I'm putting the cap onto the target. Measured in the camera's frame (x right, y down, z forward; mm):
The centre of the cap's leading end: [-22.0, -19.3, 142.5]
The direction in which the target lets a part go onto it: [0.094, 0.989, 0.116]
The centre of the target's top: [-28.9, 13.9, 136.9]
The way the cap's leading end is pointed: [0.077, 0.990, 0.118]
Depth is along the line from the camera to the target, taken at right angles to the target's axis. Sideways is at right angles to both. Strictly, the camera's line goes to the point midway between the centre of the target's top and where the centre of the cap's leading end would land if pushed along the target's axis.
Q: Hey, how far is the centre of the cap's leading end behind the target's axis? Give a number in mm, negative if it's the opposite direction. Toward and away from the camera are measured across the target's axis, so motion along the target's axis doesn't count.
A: 7.4
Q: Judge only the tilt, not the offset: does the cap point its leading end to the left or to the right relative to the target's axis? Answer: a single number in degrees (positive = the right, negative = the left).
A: -1
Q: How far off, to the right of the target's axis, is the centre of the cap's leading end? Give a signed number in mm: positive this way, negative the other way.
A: 11.6
